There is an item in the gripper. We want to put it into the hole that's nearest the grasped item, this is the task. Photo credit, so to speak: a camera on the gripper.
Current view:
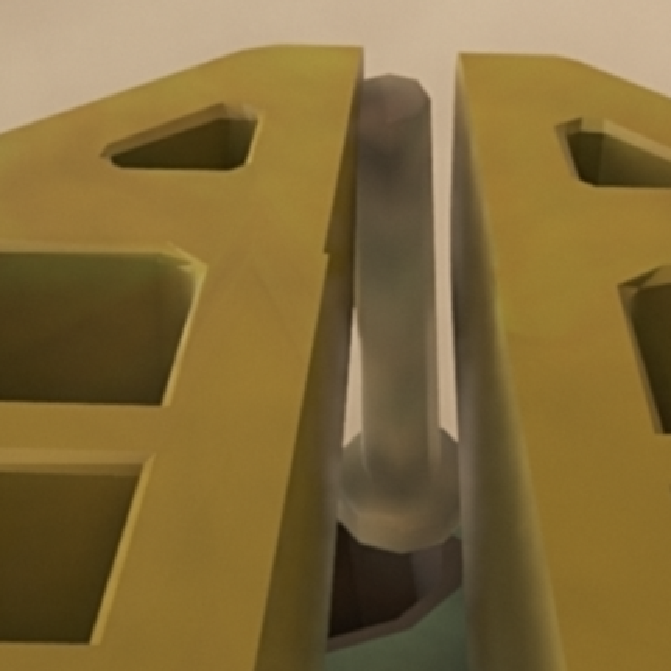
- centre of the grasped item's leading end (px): [403, 502]
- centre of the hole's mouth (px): [337, 576]
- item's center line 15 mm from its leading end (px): [394, 258]
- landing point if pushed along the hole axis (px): [413, 568]
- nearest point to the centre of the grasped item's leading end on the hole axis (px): [327, 510]
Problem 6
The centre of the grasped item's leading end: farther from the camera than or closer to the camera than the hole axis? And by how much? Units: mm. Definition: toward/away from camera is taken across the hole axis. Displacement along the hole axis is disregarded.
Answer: 1 mm closer
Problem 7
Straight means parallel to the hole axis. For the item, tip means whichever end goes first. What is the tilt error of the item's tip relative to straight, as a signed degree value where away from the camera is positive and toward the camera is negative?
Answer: +18°
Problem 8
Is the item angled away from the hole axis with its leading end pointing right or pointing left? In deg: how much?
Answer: 5° left
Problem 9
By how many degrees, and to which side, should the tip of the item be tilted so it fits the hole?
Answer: 5° to the right
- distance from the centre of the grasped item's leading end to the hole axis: 4 mm
